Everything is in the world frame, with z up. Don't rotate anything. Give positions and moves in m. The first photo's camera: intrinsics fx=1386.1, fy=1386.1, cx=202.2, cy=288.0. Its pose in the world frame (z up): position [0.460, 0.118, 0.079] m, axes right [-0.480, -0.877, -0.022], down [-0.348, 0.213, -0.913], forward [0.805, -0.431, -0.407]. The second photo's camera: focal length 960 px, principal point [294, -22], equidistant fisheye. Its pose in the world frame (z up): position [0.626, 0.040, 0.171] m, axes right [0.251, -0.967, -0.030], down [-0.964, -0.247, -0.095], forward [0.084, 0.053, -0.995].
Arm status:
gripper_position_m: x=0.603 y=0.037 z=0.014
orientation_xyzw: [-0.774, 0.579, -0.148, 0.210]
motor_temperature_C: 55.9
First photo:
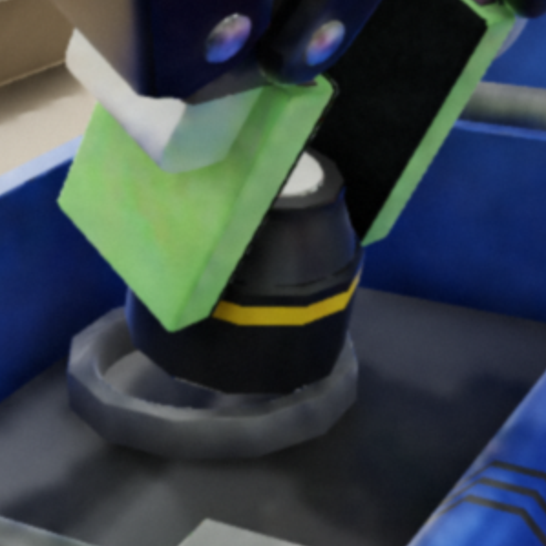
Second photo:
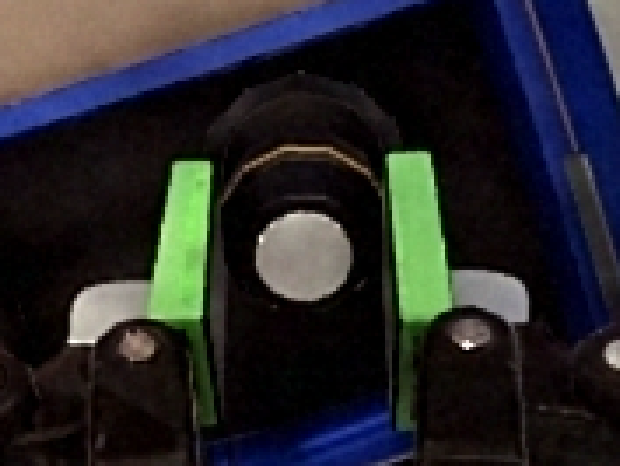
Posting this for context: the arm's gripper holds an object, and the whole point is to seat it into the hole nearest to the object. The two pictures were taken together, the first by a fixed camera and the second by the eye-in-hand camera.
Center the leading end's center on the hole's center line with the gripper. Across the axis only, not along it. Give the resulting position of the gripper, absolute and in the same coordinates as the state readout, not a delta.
x=0.607 y=0.038 z=0.014
